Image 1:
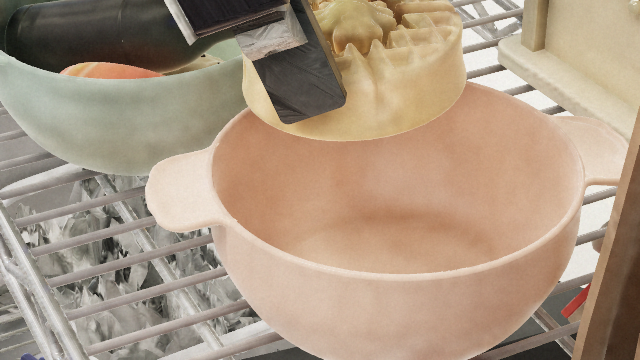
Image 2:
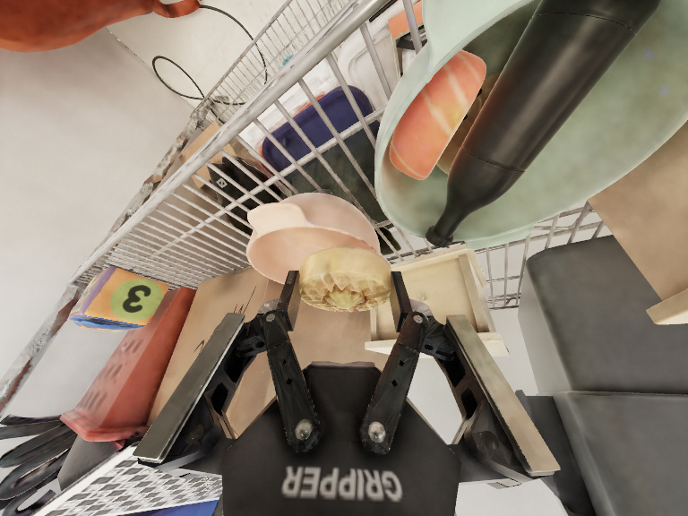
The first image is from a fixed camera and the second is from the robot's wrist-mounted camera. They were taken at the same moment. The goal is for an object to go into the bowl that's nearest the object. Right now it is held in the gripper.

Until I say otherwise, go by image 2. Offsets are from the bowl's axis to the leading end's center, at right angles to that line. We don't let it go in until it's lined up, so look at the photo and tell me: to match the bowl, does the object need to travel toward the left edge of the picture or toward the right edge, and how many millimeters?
Toward the left edge, 25.7 mm

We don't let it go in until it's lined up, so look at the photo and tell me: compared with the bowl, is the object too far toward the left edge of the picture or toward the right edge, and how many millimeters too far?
Toward the right edge, 25.7 mm

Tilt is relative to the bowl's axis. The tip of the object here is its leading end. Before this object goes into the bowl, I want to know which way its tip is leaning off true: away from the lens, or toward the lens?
Away from the lens

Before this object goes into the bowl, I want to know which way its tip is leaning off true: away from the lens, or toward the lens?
Away from the lens

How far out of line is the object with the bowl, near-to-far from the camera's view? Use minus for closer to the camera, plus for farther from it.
-17.5 mm

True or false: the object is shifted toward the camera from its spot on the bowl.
True
